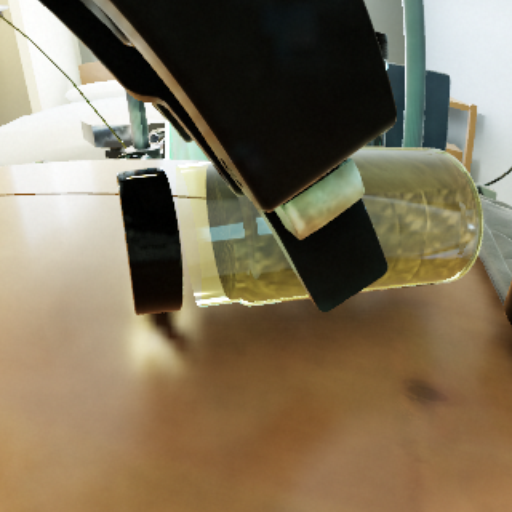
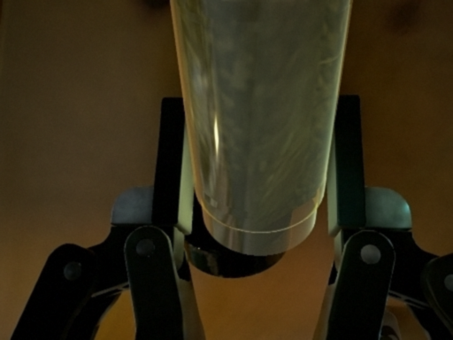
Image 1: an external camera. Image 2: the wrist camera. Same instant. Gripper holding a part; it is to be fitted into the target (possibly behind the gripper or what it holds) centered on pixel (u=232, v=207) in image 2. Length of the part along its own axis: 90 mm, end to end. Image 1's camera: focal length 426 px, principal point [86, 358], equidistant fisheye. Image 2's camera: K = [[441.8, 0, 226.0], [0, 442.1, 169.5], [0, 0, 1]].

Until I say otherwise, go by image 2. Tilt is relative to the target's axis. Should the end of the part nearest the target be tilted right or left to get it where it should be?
right
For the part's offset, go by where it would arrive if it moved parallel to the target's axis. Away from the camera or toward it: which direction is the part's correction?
Away from the camera.
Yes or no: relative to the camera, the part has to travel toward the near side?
No
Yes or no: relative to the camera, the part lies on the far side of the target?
No
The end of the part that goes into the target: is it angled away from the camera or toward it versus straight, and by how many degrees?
Away from the camera, 3°
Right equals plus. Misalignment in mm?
9.5 mm
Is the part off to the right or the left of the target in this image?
The right
